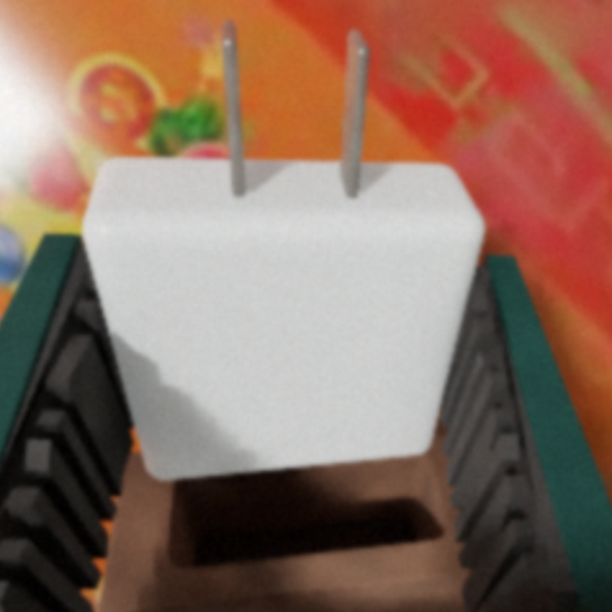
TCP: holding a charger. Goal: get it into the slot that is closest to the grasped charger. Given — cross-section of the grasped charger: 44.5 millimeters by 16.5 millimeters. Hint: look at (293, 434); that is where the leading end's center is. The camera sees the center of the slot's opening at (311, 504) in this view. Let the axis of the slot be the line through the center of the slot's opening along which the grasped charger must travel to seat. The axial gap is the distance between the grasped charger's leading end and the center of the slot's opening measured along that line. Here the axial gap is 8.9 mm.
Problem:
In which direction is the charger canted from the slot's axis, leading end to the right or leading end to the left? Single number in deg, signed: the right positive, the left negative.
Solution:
-1

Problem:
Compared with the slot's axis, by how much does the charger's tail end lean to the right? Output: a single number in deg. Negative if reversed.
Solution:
+1

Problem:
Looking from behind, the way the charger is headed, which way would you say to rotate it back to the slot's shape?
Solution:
Clockwise.
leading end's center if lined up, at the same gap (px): (311, 477)
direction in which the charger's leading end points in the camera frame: [-0.12, 0.73, 0.67]

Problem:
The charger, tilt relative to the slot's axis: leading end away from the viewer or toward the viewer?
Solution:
toward

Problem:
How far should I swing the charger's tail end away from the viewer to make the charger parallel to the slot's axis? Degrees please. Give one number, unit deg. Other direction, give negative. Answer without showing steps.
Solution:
-5
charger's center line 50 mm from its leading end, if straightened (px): (286, 166)
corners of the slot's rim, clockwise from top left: (174, 471), (430, 450), (451, 538), (165, 570)
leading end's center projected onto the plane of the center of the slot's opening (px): (294, 463)

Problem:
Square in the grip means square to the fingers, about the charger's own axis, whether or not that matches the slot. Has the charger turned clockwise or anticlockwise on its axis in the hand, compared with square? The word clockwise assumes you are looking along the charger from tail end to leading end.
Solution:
anticlockwise

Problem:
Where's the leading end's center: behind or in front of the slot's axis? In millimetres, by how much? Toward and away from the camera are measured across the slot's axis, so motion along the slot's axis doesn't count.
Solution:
behind, 8.2 mm
